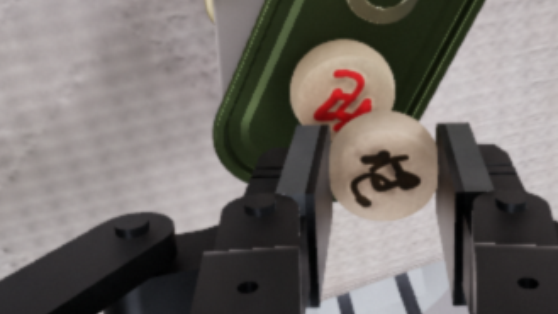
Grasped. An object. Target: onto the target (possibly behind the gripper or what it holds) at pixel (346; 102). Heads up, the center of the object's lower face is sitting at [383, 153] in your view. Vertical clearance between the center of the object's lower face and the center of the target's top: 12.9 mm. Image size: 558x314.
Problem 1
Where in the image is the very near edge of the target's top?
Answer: [330, 60]

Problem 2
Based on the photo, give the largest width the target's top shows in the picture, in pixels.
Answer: 101

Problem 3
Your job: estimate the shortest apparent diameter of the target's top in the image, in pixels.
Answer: 85

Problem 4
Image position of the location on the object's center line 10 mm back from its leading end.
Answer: [384, 179]

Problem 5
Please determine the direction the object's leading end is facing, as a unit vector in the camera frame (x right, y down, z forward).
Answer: [-0.02, -0.49, 0.87]

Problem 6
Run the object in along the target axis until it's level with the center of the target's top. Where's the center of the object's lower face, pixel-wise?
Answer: [371, 123]

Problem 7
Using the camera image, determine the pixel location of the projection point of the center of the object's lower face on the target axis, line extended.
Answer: [357, 131]

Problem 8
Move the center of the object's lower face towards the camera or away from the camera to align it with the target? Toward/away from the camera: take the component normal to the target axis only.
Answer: Towards

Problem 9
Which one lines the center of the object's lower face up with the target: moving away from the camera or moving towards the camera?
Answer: Towards

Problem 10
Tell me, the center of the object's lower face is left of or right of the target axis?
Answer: Right

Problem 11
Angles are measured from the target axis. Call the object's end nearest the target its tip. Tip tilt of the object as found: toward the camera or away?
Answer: As found, the tip is tilted 5.1° away from the camera.

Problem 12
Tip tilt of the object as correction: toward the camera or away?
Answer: As correction, the tip should be tilted 5.1° toward the camera.
